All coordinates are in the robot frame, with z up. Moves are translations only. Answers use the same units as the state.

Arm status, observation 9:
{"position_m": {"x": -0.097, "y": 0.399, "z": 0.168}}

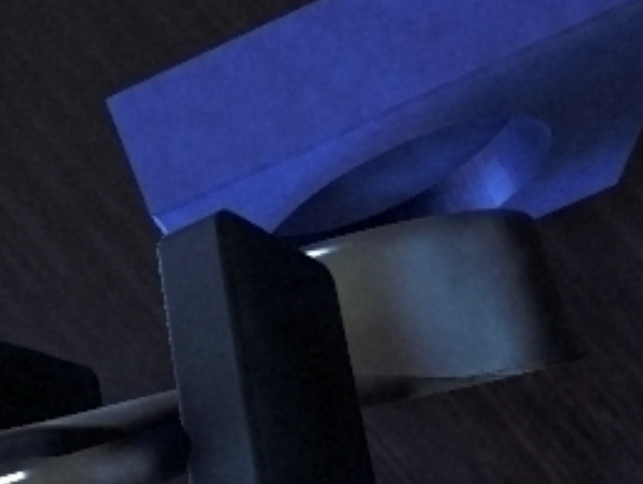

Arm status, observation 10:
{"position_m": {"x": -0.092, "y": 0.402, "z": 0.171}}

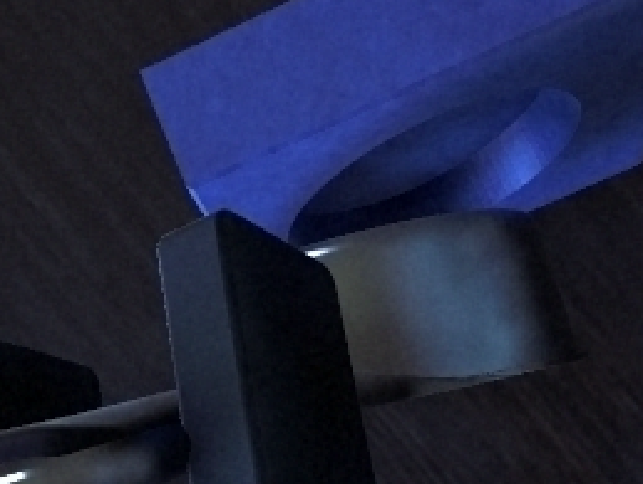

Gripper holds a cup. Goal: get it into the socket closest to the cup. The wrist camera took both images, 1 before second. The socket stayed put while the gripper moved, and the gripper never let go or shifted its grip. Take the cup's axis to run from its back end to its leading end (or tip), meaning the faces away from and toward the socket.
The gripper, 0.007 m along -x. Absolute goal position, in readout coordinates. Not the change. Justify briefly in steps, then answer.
Now at {"x": -0.092, "y": 0.402, "z": 0.171}
Move by {"x": -0.007, "y": 0.000, "z": 0.000}
x: -0.092 - 0.007 = -0.099
y: 0.402 + 0.000 = 0.402
z: 0.171 + 0.000 = 0.171
Final answer: {"x": -0.099, "y": 0.402, "z": 0.171}
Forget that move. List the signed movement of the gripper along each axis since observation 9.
{"x": 0.005, "y": 0.003, "z": 0.003}
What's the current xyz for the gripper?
{"x": -0.092, "y": 0.402, "z": 0.171}
